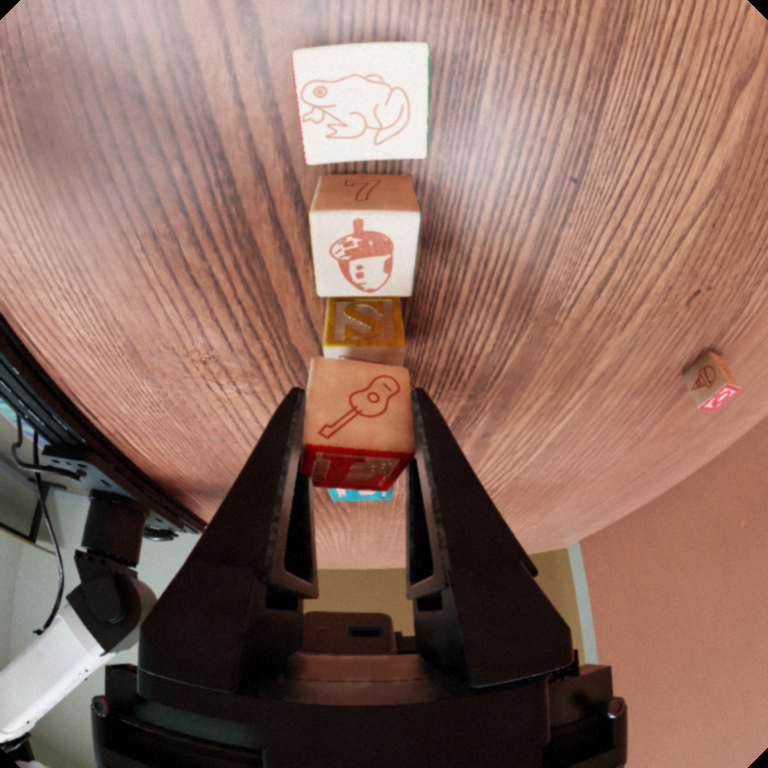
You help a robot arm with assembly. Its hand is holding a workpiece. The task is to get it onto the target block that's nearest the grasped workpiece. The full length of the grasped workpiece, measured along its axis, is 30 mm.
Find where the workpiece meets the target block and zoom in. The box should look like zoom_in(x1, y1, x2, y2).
zoom_in(160, 250, 490, 580)
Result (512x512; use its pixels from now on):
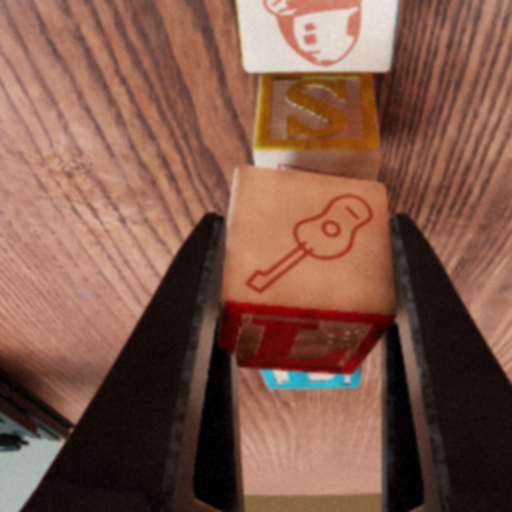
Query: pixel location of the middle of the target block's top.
(316, 190)
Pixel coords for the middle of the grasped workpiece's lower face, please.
(298, 215)
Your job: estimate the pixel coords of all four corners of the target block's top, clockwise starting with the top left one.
(251, 150), (381, 149), (372, 224), (262, 225)
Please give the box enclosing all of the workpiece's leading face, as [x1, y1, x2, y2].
[223, 160, 386, 258]
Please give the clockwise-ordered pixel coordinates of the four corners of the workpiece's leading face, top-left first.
(235, 160), (386, 180), (349, 258), (223, 245)
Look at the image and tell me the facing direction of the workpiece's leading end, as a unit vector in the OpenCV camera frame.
[-0.04, -0.80, 0.60]
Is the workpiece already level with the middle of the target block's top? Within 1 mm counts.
no
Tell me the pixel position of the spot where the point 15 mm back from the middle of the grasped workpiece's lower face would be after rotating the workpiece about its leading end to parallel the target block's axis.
(298, 276)
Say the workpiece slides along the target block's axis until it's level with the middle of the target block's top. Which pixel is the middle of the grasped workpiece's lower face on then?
(299, 156)
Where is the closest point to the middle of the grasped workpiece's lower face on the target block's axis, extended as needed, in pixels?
(317, 248)
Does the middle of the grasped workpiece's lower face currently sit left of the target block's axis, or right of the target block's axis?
left
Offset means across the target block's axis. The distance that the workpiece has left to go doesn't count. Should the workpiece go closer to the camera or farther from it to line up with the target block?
Farther
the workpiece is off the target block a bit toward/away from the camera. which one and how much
toward, 12.9 mm
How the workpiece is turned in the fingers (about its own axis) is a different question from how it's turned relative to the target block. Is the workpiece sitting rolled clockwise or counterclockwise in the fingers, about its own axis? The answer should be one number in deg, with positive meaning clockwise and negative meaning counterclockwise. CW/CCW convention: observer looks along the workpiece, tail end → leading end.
12
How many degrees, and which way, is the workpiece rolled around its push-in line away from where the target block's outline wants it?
12° clockwise.
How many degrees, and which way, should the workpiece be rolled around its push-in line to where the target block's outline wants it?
12° counterclockwise.
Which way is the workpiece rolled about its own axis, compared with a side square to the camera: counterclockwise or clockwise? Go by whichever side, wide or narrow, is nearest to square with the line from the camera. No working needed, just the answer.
clockwise
